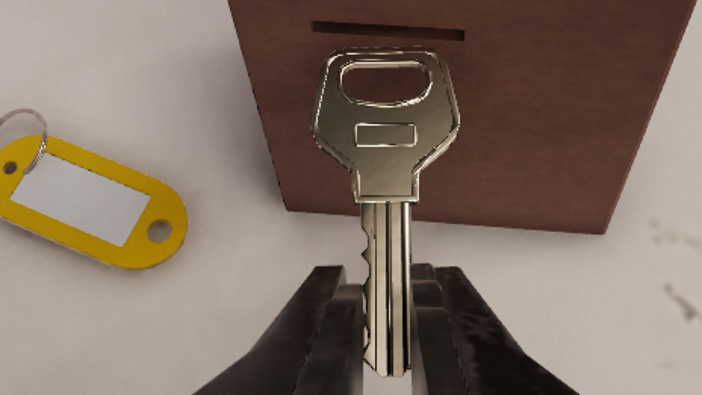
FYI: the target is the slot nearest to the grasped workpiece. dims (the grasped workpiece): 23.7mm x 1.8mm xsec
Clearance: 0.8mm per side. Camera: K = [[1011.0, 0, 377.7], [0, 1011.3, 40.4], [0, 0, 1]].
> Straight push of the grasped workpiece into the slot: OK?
No. Tilt the grasped workpiece's rear end 6 degrees left and 10 degrees toward the camera, pivoting on its leading end. Shift the grasped workpiece 1.7 mm toward the camera. Then push it straight in.

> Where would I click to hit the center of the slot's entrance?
[387, 30]

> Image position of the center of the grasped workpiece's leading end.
[384, 48]

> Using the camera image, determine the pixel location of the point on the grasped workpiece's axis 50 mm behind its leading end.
[387, 369]

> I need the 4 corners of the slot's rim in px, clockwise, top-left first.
[309, 20], [464, 29], [464, 41], [311, 31]

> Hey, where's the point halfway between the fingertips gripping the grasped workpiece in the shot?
[384, 249]

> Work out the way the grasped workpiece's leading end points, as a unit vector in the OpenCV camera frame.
[-0.01, -0.92, 0.39]

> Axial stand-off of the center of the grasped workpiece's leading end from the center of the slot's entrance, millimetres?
2.4 mm

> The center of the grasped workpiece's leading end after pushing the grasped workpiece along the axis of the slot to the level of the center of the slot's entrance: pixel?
[385, 36]

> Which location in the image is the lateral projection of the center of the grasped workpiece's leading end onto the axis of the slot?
[385, 43]

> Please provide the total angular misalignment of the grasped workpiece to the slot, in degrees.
11 degrees
